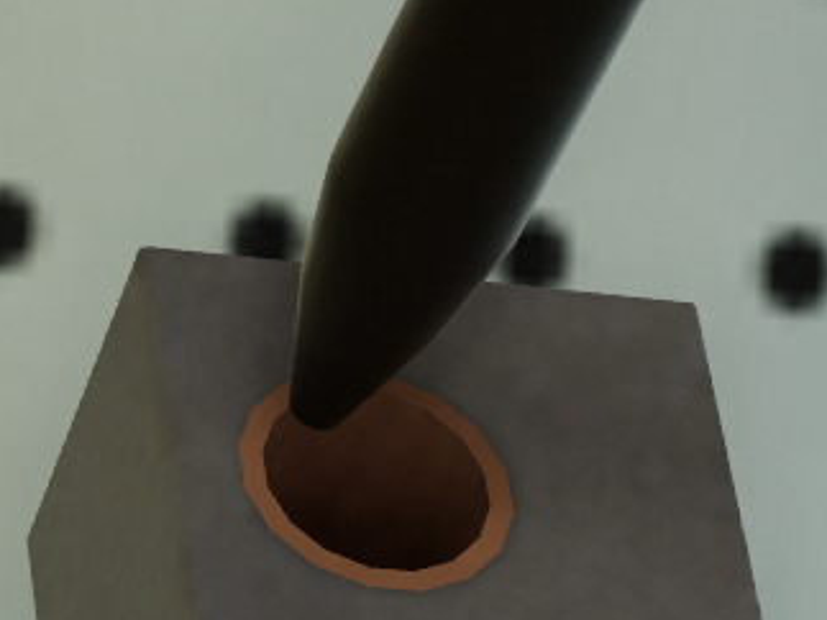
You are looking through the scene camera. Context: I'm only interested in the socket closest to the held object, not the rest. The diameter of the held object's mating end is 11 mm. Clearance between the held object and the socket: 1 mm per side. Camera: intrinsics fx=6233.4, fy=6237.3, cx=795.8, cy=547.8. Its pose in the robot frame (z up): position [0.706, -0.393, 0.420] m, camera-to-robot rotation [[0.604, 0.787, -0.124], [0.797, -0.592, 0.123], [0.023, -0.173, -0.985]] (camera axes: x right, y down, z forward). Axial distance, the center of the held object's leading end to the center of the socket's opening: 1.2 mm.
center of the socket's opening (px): (376, 479)
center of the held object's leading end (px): (315, 409)
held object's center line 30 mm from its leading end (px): (503, 33)
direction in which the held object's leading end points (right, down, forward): [-0.38, 0.65, 0.66]
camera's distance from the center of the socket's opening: 35.0 cm
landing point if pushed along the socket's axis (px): (309, 423)

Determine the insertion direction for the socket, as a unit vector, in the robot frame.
[0.21, -0.55, -0.81]

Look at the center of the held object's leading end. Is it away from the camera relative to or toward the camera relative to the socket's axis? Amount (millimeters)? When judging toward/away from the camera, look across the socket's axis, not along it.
away, 1.9 mm

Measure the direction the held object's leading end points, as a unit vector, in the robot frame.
[0.20, -0.60, -0.77]

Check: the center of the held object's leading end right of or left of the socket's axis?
left

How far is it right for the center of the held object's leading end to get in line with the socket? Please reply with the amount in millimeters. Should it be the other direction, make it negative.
4.7

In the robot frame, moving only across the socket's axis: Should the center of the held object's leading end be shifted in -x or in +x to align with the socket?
+x

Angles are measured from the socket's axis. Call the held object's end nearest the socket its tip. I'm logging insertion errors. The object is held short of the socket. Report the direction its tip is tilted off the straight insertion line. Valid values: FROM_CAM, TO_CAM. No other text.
TO_CAM

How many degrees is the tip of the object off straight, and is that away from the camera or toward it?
3.1°, toward the camera

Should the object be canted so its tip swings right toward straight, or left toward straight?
Right

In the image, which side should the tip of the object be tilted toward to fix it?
Right

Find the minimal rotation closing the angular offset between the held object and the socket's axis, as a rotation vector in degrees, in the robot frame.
[4, 0, 1]
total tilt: 3.9°
